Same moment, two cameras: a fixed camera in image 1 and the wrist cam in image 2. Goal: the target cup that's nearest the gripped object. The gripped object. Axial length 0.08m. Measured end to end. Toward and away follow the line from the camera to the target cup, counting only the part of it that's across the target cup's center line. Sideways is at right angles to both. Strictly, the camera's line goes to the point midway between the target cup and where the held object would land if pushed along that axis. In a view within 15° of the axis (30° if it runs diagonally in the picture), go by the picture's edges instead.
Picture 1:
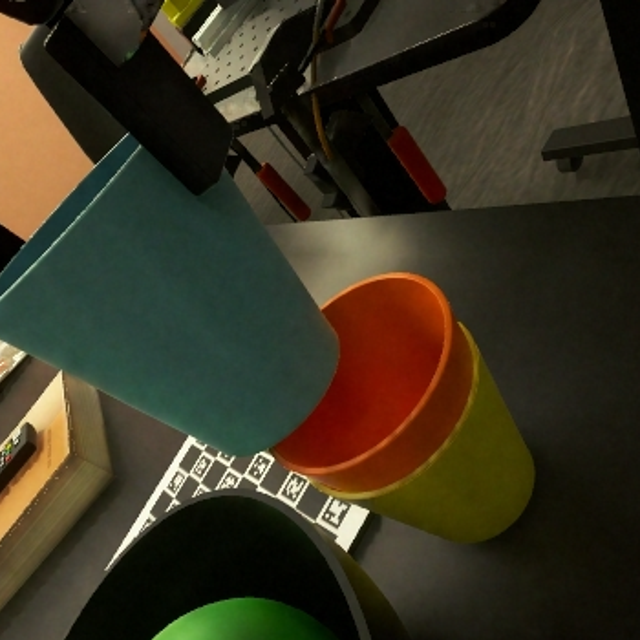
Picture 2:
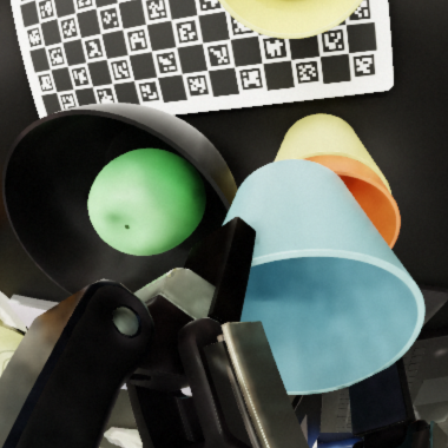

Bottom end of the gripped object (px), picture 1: (276, 389)
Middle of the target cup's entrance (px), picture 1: (346, 367)
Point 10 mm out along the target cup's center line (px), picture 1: (327, 350)
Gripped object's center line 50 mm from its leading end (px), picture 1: (163, 289)
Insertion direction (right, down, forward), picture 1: [0.59, 0.44, 0.67]
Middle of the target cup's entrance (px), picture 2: (328, 232)
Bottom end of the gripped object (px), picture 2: (292, 210)
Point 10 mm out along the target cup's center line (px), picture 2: (329, 244)
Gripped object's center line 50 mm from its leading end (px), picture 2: (299, 278)
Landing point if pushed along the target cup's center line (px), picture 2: (292, 204)
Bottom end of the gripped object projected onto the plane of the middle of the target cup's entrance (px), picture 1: (286, 396)

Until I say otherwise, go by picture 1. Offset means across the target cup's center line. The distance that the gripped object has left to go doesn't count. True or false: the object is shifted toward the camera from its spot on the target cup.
False

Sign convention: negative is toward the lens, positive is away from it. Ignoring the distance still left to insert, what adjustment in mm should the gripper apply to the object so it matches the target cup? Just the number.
-16.8

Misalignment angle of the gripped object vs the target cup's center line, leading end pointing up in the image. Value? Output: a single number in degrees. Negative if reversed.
-4

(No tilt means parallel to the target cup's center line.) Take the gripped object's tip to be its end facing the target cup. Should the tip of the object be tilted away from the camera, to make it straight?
Yes
